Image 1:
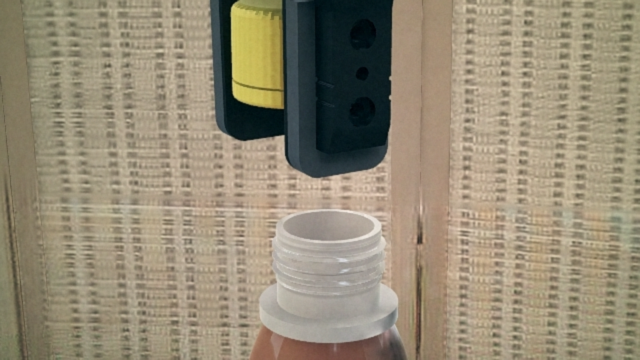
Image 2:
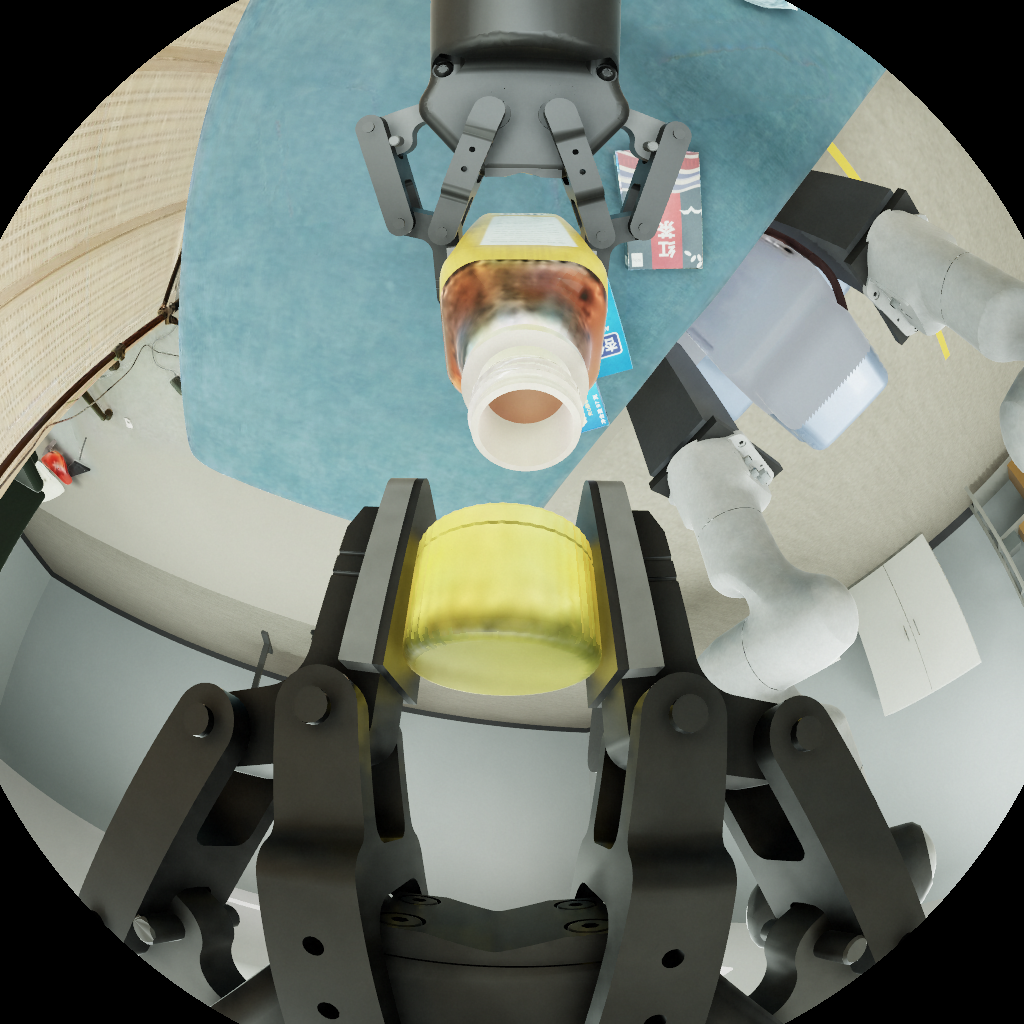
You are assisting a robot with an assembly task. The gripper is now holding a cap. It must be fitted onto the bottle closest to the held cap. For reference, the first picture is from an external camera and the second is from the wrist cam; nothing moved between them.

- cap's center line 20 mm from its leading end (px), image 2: (501, 664)
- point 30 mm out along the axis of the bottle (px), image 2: (527, 536)
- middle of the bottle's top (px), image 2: (526, 430)
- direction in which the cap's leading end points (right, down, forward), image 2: [0.01, -0.75, 0.66]
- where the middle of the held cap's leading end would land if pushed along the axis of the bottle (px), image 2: (508, 447)

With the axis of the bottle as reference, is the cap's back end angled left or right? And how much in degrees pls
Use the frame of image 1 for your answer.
0°
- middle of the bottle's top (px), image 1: (328, 225)
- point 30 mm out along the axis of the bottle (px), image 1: (328, 100)
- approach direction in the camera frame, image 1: [0.00, 0.96, 0.28]
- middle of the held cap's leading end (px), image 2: (504, 558)

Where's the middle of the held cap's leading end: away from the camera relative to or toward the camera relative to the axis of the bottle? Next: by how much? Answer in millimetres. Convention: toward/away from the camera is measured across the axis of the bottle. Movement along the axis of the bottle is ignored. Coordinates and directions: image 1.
away, 1.0 mm
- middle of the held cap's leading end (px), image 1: (300, 95)
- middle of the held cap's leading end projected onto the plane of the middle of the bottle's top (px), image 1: (301, 224)

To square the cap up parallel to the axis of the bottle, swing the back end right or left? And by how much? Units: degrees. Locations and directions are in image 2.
0°
